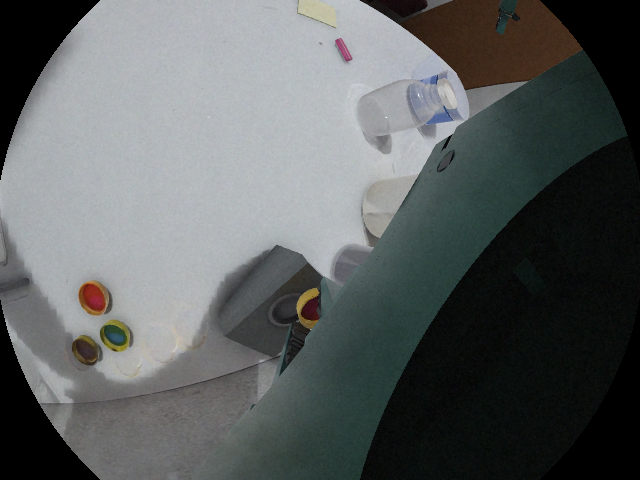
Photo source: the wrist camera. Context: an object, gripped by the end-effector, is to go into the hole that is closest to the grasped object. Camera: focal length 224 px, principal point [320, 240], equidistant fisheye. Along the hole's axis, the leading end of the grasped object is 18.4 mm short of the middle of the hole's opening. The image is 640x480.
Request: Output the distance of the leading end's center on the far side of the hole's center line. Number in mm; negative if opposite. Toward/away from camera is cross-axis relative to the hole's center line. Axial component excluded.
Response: -14.4
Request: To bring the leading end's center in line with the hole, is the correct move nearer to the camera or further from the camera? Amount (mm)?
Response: Further, 14.4 mm
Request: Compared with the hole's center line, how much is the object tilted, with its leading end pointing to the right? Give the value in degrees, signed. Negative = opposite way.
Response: 2.4
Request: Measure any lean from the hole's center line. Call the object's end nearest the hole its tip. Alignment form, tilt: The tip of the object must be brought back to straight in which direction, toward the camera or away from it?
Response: The tip must be brought back 11.4° toward the camera.
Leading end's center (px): [314, 303]
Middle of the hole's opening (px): [290, 310]
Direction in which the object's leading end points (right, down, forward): [-0.33, -0.28, 0.90]
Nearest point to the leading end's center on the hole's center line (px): [299, 328]
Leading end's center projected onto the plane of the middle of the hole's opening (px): [304, 287]
